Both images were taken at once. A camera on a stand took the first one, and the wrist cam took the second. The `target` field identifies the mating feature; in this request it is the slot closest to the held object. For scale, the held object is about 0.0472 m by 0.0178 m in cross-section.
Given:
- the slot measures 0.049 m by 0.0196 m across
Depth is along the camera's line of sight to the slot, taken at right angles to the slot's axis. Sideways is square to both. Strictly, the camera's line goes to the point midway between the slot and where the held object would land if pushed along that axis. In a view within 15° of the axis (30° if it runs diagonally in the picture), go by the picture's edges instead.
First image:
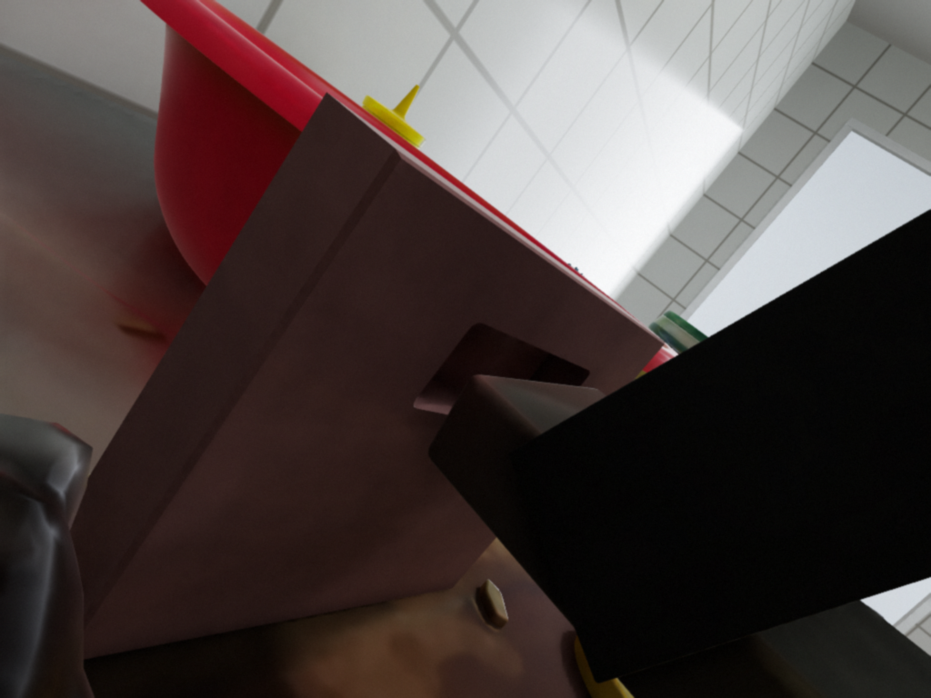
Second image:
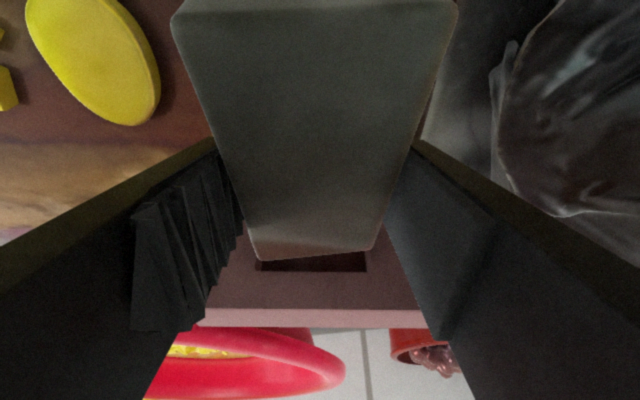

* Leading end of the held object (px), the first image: [519, 414]
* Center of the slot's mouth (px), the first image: [514, 387]
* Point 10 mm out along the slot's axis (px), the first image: [545, 419]
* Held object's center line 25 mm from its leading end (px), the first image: [611, 500]
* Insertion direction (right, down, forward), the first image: [-0.56, -0.60, 0.57]
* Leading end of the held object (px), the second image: [313, 238]
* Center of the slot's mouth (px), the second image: [313, 250]
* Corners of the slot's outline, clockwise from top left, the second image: [261, 231], [367, 232], [373, 272], [253, 271]
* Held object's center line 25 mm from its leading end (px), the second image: [313, 202]
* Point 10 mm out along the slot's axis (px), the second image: [313, 237]
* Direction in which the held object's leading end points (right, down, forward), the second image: [-0.02, 0.63, 0.78]
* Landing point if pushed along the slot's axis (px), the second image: [313, 244]
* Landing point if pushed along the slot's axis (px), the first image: [505, 398]

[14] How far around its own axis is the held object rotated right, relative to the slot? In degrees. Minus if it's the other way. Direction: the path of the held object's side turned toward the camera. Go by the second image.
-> 7

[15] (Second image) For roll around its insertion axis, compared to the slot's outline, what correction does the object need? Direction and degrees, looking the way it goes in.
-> Clockwise 7°

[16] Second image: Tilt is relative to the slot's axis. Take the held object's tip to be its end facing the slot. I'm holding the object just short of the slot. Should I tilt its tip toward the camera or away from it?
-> Toward the camera.

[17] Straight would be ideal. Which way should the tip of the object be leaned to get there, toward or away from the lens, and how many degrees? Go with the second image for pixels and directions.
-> Toward the lens, 4°

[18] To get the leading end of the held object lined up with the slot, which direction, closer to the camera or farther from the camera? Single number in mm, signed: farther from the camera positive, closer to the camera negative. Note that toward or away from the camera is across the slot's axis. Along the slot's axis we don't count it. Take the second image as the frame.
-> -3

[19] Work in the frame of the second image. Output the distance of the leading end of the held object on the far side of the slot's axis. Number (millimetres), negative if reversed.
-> 3

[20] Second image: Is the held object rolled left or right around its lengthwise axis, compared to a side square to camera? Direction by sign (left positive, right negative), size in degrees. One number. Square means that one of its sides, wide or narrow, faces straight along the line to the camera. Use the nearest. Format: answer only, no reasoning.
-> -5
